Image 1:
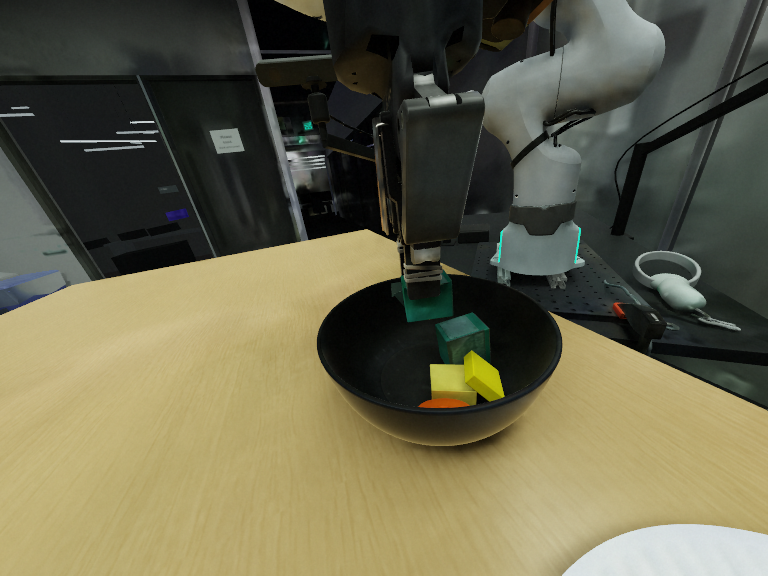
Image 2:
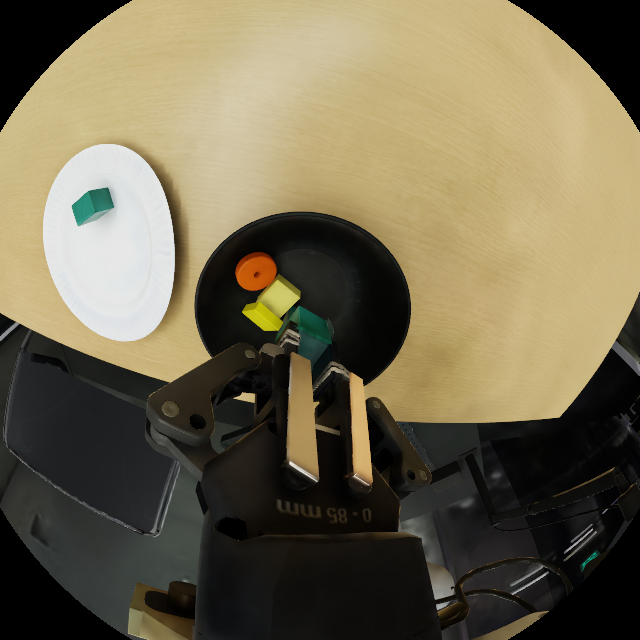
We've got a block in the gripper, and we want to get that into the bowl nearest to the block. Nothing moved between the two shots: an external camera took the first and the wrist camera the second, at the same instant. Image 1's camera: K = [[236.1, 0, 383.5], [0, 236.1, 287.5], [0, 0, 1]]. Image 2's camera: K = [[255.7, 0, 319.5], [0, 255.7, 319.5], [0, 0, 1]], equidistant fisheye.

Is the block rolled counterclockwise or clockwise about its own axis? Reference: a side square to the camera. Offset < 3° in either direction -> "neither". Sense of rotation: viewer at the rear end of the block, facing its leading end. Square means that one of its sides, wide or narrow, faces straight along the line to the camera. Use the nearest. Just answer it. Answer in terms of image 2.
Clockwise

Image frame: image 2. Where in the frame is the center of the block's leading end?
(301,329)

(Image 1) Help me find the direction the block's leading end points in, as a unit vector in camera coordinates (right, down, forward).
[0.15, 0.91, 0.38]

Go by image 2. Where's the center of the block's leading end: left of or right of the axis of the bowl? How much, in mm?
0 mm

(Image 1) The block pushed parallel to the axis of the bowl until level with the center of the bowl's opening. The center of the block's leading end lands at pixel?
(426,314)

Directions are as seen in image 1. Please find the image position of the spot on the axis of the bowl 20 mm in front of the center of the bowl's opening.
(426,291)

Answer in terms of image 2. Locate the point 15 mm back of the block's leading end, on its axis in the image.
(302,341)

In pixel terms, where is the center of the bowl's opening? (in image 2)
(302,328)

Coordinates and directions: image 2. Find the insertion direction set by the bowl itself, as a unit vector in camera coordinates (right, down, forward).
[-0.04, -0.51, 0.86]

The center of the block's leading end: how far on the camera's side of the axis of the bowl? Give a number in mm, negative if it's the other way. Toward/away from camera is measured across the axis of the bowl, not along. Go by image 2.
0

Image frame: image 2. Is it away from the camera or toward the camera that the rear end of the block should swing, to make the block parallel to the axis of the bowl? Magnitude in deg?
1° away

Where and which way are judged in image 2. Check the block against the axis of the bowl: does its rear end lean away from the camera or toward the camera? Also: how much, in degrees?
1° toward

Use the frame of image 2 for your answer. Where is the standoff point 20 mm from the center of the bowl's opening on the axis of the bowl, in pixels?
(301,343)

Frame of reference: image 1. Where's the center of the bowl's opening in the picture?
(427,314)

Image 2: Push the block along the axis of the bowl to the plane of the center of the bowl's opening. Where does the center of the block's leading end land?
(302,327)

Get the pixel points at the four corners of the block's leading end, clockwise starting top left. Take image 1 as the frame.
(403,306), (444,301), (453,316), (406,323)

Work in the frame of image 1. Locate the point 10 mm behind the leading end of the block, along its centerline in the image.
(425,300)

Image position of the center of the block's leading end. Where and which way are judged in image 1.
(426,311)

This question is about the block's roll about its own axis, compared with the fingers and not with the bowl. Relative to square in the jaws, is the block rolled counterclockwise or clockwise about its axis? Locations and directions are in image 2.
Clockwise
